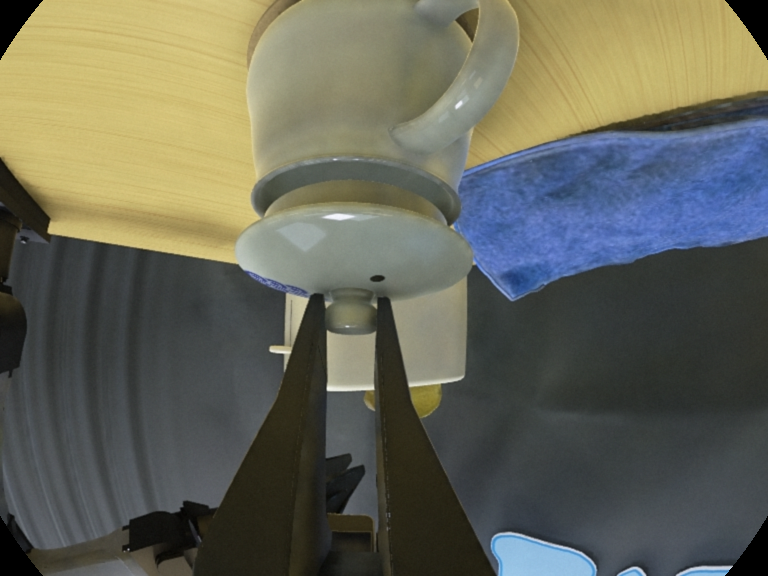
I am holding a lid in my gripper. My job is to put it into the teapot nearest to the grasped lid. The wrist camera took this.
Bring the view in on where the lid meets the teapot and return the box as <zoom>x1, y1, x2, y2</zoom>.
<zoom>210, 0, 640, 430</zoom>
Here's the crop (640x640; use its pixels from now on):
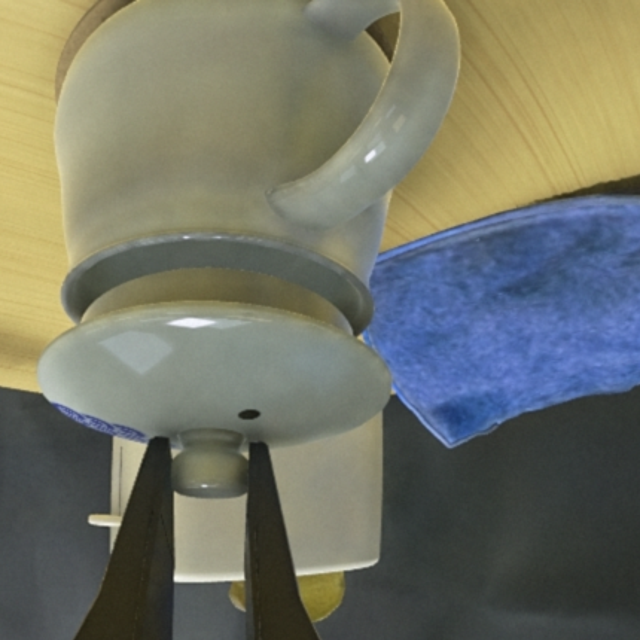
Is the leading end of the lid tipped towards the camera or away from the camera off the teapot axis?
Away
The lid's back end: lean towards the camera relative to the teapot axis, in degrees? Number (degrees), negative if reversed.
8.5
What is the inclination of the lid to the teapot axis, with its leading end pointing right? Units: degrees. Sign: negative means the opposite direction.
-0.1
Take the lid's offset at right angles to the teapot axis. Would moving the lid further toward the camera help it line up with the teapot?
No
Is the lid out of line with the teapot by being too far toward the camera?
Yes
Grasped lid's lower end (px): (216, 346)
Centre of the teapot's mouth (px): (216, 319)
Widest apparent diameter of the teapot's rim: 294 px
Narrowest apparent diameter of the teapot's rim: 118 px
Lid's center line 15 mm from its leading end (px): (212, 421)
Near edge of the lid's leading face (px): (221, 262)
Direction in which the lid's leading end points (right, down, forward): [0.01, -0.95, 0.30]
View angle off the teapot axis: 67.7°
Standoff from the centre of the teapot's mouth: 6.6 mm
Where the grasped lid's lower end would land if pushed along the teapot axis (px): (217, 314)
